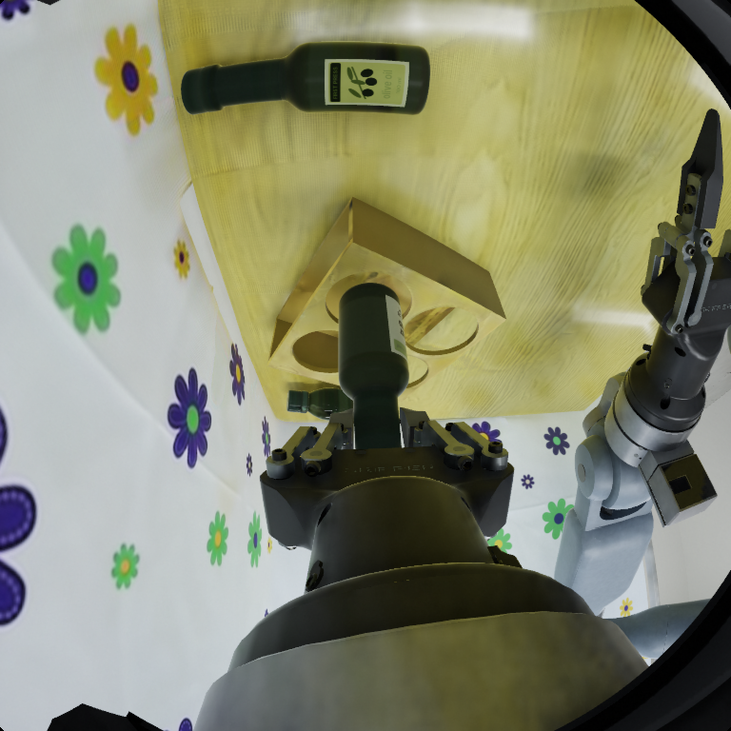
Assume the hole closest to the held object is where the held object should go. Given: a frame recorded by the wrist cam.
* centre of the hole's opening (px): x=368, y=304
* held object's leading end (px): x=369, y=301
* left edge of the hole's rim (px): x=325, y=306
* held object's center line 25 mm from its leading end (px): x=370, y=326
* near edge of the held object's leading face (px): x=368, y=281
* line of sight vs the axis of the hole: 46.9°
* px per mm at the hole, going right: 1.3
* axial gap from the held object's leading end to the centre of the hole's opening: 3 mm
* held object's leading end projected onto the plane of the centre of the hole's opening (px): x=368, y=298
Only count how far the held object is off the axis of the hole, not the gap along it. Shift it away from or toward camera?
Away
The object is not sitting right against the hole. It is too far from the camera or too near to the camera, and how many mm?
Too near to the camera, by 7 mm.
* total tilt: 1.4°
